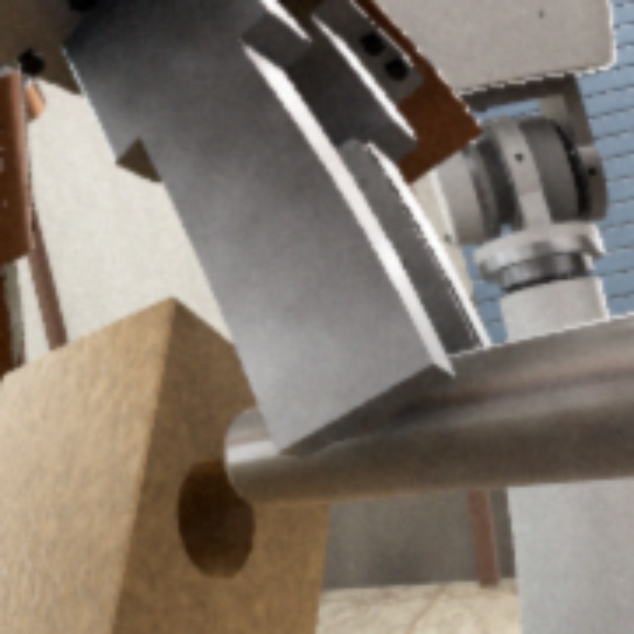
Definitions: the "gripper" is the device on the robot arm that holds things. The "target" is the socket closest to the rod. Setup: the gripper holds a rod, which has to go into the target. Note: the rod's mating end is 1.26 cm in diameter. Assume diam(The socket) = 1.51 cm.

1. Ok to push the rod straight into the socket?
Not yet. Move the rod 6.1 mm toward the bottom of the picture and 3.6 mm to the far side. Then push it straight in.

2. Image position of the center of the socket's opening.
x=218, y=518

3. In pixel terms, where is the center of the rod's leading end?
x=247, y=461

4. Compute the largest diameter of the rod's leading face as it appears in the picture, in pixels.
100

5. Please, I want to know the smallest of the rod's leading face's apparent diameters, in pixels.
58

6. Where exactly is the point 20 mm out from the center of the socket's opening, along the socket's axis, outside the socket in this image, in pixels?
x=362, y=501

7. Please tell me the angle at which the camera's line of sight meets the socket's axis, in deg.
51.4

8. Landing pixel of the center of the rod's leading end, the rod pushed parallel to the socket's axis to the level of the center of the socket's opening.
x=192, y=472

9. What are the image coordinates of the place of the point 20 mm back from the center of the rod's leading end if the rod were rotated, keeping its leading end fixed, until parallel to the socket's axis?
x=412, y=432
